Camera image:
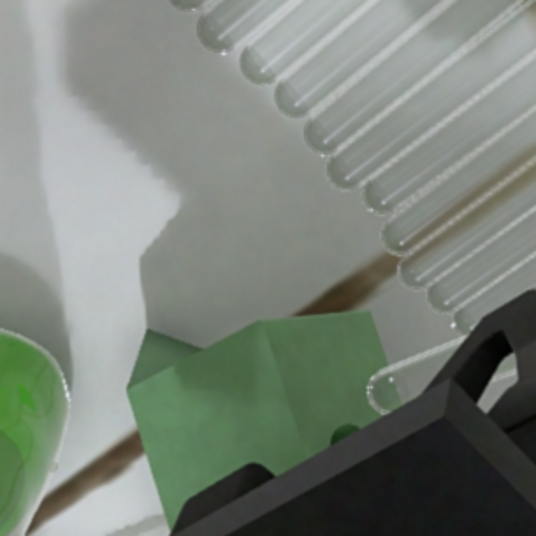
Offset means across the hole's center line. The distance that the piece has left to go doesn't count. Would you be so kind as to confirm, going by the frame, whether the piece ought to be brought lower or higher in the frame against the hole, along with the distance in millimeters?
Lower, 11.7 mm
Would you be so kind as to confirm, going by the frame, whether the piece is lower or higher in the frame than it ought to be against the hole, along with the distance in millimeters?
Higher, 11.7 mm
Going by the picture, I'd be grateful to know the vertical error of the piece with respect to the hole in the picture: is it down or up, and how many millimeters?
Up, 11.7 mm
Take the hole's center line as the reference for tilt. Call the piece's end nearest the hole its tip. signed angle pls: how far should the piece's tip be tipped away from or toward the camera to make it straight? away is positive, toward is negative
-7.7°
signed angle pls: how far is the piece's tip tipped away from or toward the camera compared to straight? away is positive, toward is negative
+7.7°
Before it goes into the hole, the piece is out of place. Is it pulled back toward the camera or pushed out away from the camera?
Pushed out
